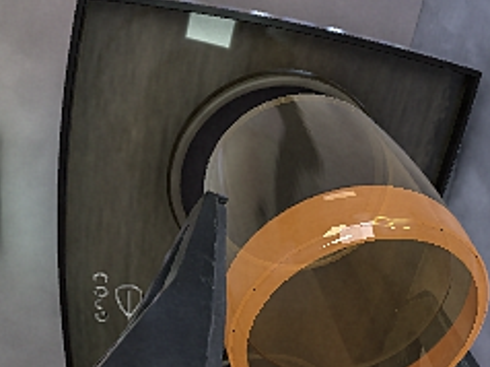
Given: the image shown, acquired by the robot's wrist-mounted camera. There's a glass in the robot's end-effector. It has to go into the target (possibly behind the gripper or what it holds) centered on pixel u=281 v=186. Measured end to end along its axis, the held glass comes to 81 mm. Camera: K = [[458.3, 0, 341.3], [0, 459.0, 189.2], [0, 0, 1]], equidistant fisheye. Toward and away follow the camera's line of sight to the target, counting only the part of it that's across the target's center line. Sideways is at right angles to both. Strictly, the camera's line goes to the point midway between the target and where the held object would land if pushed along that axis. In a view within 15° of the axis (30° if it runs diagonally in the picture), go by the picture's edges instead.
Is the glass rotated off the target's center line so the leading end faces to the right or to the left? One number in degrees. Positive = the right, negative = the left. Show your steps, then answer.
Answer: Leading end at (301, 188)
50 mm back along its center line: (335, 266)
If it were straight, that would be at (344, 261)
The difference has a component of 9.7 px to the left
At about 3.61 px/mm, that's 9.7 / 3.61 = 2.7 mm
Its rear end leans asin(2.7 / 50) = 3° that way, so its leading end points to the right
Answer: +3
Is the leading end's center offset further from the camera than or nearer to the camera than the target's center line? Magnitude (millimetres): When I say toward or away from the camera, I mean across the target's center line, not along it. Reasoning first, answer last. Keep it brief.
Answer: Leading end at (301, 188), target at (281, 186)
Gap along the axis ≈ 18.6 mm
Pushed straight in, it lands at (291, 169)
Its miss has a component of 9.8 px nearer to the camera
Scale that way ≈ 2.21 px/mm
Offset = 9.8 / 2.21 = 4.4 mm
Answer: nearer, 4.4 mm
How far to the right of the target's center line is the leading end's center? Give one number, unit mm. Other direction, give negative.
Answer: +6.6
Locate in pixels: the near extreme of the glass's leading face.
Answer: (259, 104)
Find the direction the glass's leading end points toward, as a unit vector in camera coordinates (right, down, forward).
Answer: [-0.26, -0.43, 0.86]
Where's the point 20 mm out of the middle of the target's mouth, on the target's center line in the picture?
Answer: (291, 207)
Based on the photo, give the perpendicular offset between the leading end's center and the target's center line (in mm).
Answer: 7.9 mm
